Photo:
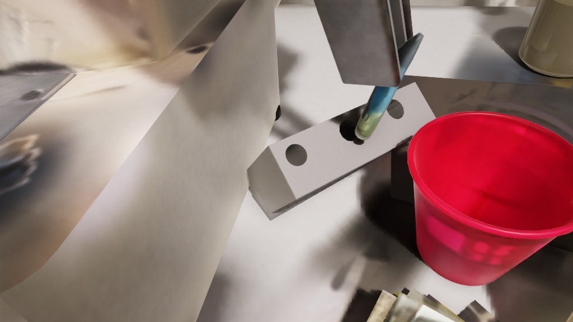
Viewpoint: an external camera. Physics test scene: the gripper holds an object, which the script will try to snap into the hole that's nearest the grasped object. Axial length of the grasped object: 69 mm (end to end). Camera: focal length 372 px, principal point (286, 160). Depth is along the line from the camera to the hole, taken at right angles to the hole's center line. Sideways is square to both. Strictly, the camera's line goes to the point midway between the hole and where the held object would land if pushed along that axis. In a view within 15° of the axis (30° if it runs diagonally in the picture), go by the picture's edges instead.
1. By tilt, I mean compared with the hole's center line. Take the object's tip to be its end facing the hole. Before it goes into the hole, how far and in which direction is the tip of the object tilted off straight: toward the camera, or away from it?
2° away from the camera

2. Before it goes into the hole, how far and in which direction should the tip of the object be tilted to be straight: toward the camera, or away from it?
2° toward the camera

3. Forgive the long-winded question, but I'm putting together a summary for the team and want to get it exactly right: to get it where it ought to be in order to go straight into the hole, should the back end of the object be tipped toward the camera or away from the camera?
Away

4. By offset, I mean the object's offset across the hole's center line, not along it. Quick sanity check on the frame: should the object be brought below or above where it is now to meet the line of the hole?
Above

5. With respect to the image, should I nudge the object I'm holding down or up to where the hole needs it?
up

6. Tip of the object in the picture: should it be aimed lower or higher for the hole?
higher
